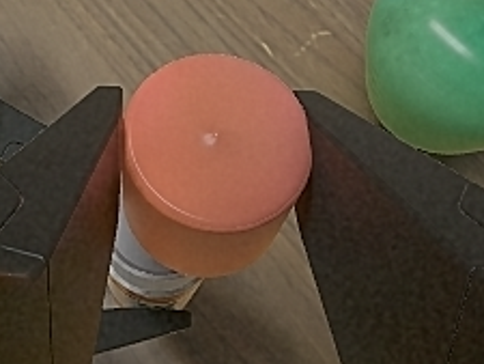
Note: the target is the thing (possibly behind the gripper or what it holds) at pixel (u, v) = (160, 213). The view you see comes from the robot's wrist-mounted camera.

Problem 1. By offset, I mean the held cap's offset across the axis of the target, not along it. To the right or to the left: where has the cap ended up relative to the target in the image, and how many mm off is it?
To the right, 7 mm
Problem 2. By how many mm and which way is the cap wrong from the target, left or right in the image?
7 mm right
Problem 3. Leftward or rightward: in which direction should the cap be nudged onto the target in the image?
Leftward
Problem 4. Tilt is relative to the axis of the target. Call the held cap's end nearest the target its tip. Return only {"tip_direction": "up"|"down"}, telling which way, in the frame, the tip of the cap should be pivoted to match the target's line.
{"tip_direction": "up"}
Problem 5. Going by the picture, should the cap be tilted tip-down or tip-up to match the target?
tip-up
